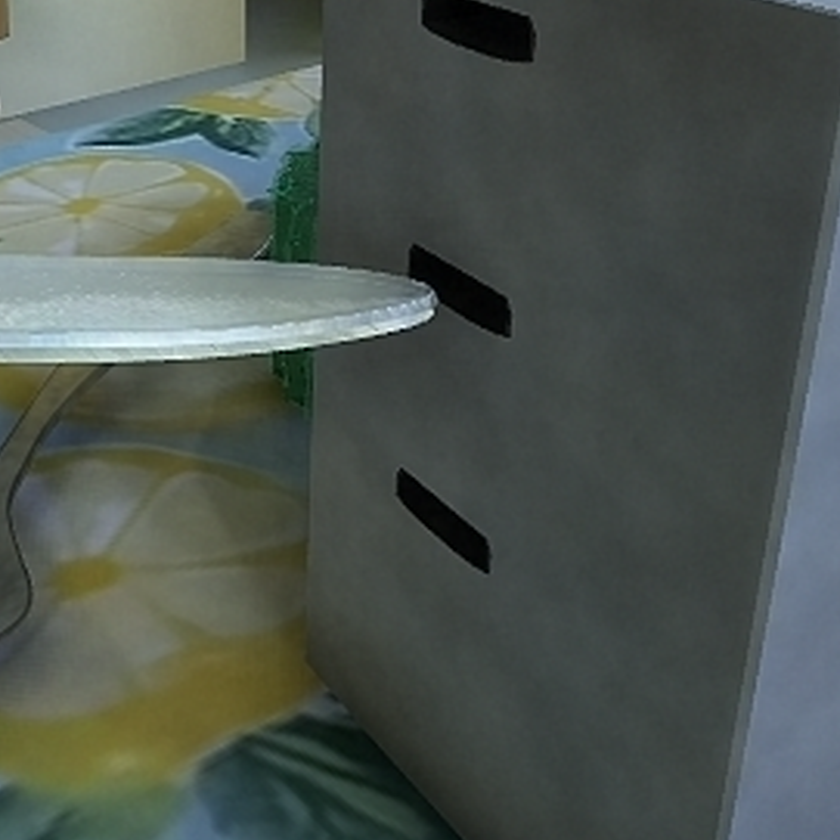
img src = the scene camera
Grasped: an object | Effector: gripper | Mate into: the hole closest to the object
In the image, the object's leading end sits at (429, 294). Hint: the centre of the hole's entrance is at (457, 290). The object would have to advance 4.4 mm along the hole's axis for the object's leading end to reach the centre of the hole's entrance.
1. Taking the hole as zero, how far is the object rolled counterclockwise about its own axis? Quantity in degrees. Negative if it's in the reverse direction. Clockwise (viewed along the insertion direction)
-7
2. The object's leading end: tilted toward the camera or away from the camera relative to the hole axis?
away
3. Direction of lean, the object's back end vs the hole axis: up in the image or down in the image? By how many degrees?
7° up
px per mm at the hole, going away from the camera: 5.8
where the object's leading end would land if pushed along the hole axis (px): (464, 285)
